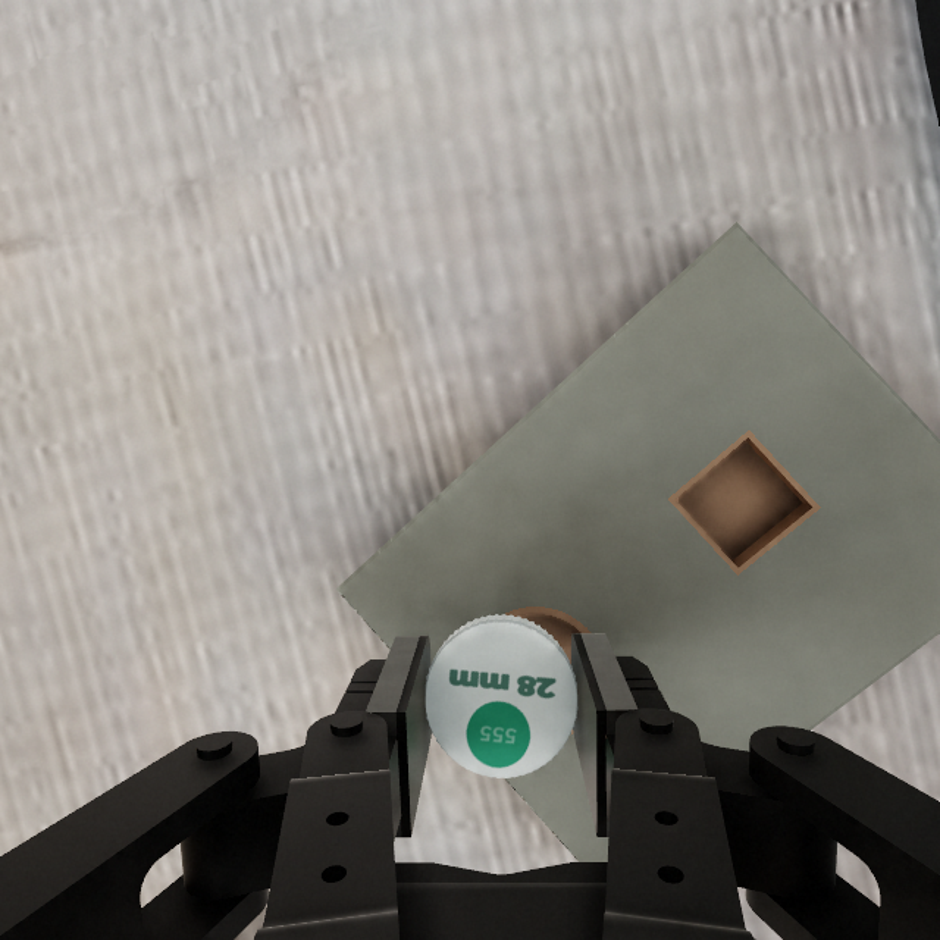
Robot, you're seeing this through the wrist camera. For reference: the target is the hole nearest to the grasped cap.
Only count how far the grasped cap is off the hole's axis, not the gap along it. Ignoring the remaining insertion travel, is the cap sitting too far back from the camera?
No.

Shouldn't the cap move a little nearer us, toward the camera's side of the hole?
No

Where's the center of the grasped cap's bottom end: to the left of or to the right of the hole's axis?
left

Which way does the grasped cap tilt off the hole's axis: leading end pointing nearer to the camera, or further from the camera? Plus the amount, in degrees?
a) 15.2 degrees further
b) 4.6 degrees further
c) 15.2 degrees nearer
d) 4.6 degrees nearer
a

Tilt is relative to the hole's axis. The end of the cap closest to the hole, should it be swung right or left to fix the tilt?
It should be swung right.

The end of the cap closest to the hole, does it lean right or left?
It leans left.
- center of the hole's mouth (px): [537, 674]
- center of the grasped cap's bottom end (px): [501, 687]
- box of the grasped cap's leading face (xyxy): [429, 614, 574, 763]
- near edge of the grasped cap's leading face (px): [515, 615]
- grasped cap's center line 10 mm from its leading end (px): [501, 694]
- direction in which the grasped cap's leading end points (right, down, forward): [0.04, 0.16, 0.99]
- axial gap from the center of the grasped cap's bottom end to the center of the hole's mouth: 31.9 mm
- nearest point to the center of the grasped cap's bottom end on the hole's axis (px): [529, 728]
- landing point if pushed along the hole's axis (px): [514, 640]
